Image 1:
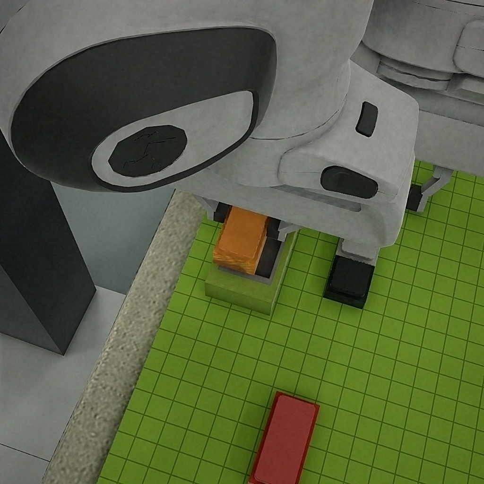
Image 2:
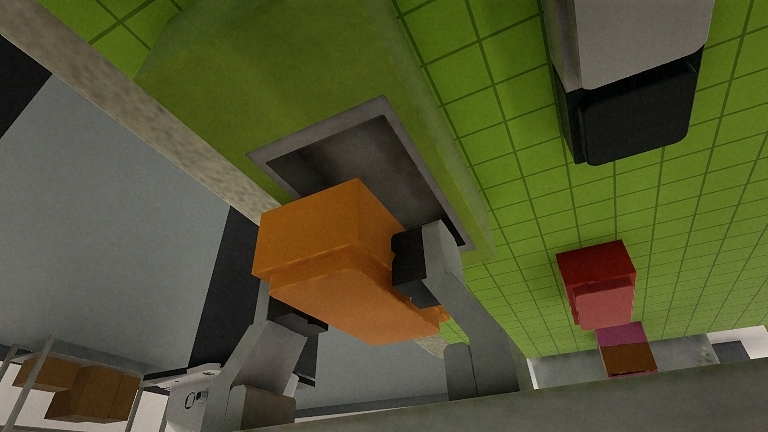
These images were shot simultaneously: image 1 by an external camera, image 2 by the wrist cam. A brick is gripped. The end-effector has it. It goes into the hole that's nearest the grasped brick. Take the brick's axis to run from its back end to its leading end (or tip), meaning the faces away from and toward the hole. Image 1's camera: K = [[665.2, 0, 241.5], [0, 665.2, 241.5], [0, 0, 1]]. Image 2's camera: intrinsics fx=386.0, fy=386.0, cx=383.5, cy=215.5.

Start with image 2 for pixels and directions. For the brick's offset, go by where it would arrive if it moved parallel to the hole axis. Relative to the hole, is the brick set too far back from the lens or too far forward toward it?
Too far back from the lens, 9.8 mm.
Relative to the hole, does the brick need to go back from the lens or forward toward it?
Forward toward the lens, 9.8 mm.
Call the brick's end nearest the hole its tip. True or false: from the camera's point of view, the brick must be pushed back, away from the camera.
False
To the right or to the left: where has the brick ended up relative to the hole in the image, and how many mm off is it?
To the left, 5.0 mm
